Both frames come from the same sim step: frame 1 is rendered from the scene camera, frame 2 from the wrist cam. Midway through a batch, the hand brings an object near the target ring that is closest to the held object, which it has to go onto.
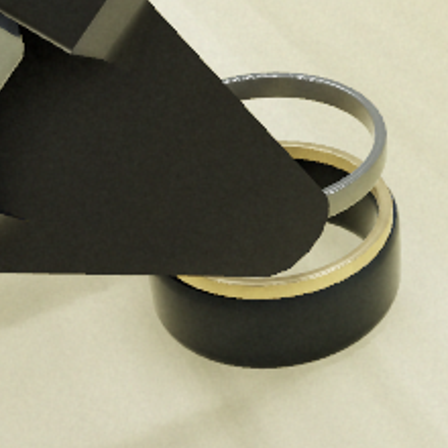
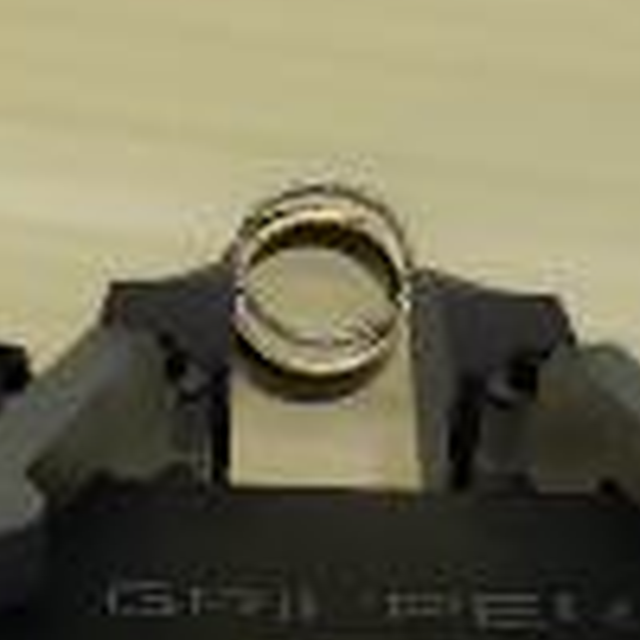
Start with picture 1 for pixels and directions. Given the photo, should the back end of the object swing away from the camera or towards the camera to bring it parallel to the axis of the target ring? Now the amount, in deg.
away, 1 degree

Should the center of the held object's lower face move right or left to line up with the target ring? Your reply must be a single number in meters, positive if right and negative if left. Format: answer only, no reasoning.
0.000

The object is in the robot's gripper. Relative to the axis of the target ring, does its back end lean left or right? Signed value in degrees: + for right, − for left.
0
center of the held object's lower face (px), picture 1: (265, 157)
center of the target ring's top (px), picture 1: (271, 204)
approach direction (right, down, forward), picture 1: [0.02, 0.85, 0.53]
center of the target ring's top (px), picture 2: (321, 286)
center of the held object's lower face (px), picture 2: (322, 268)
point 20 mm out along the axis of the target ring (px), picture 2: (326, 204)
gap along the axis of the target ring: 0.005 m
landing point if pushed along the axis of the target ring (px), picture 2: (321, 287)
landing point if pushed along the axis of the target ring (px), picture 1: (270, 204)

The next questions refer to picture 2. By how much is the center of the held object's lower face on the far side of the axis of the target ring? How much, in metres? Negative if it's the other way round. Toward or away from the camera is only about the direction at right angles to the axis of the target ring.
0.000
